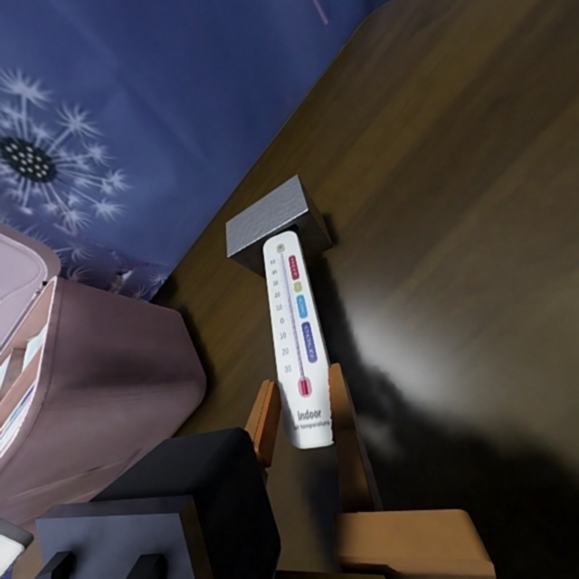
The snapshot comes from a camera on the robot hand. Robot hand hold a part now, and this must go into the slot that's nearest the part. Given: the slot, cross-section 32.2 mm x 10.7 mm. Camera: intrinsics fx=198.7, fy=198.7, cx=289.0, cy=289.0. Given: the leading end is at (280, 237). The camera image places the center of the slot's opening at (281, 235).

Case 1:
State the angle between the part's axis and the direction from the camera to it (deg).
45
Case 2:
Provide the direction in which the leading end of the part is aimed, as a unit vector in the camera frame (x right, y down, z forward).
[-0.15, -0.85, 0.51]
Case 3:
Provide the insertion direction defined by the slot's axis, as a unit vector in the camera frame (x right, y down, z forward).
[-0.18, -0.88, 0.45]
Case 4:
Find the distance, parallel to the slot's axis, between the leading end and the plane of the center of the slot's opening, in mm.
2 mm
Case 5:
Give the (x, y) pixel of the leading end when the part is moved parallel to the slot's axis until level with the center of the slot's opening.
(279, 235)
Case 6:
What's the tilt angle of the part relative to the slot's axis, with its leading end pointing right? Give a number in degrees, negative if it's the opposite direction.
1
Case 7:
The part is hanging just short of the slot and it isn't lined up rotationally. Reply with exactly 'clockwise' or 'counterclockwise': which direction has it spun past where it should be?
clockwise
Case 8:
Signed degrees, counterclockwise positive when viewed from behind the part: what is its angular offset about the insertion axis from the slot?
-10
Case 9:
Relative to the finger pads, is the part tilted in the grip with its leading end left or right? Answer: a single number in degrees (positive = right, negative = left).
0
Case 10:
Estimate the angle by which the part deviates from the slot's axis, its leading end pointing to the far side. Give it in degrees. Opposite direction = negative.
4
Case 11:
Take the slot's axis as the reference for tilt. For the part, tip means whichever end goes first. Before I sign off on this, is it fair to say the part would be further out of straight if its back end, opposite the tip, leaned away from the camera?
No
